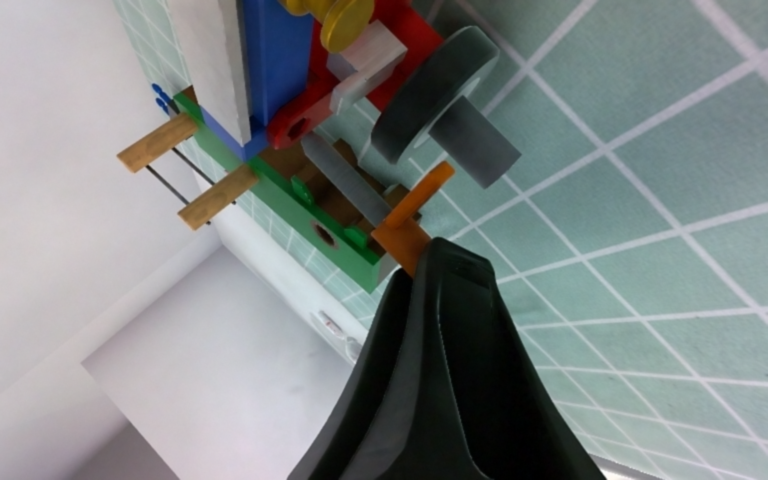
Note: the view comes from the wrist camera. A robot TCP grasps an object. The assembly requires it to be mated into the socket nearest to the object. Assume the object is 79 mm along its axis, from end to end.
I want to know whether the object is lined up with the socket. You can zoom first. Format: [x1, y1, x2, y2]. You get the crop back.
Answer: [260, 80, 380, 200]
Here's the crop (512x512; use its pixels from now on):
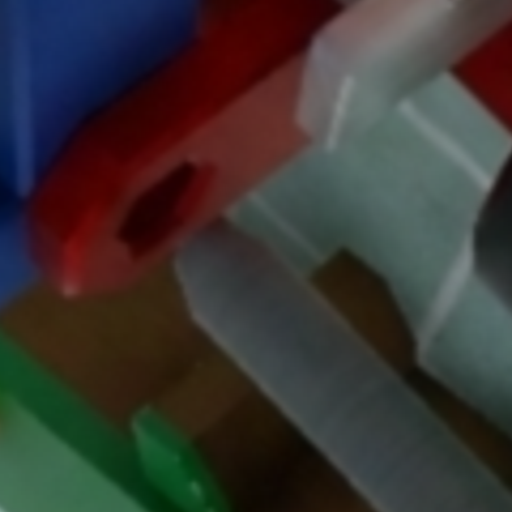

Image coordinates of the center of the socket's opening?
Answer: (162, 209)

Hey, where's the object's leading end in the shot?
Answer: (194, 241)

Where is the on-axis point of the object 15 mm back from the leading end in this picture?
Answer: (331, 383)

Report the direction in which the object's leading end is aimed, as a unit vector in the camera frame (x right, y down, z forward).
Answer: [-0.69, -0.72, 0.02]

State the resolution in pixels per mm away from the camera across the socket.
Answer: 4.4

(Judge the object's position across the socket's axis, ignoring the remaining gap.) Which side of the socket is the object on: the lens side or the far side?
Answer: the lens side

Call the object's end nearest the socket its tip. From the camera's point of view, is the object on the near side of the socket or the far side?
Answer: The near side.
